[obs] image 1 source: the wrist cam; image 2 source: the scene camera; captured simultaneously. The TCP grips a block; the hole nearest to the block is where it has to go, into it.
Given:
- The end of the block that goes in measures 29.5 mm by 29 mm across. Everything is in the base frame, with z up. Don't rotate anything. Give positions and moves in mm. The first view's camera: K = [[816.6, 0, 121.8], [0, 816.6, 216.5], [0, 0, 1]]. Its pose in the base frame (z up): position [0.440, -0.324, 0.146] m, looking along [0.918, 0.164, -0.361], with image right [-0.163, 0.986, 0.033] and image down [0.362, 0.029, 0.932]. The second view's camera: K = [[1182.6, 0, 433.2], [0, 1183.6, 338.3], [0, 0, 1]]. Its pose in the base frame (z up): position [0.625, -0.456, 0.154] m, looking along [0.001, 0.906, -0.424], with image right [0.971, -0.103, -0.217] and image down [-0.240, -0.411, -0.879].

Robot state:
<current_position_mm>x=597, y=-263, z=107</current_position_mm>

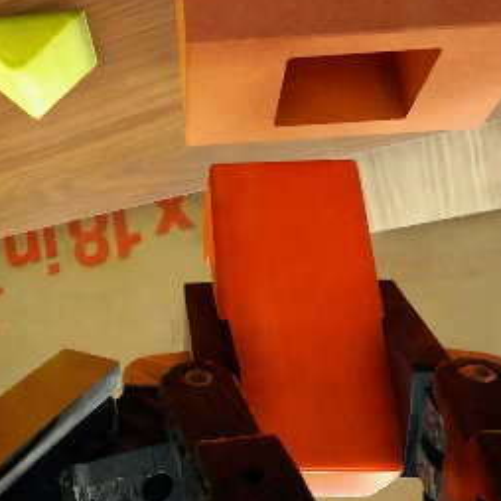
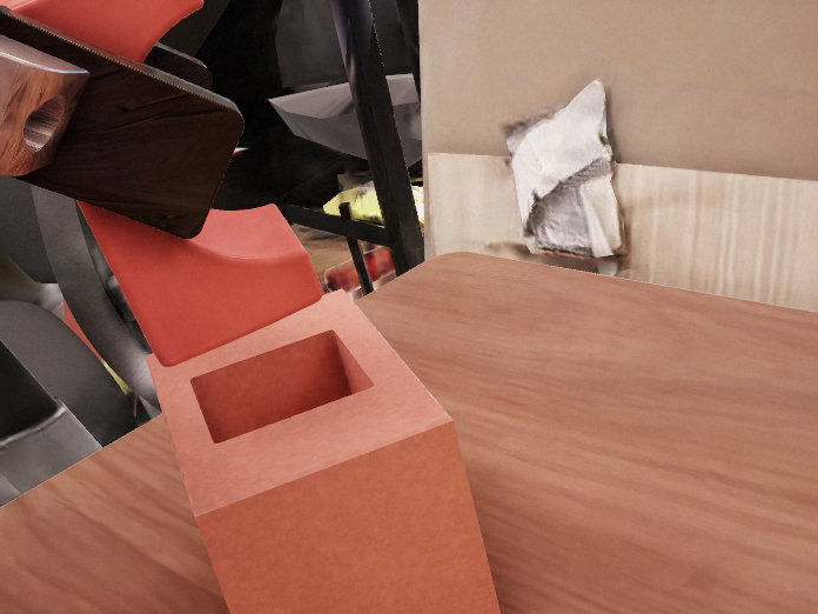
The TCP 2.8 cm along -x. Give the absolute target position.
x=569, y=-263, z=107
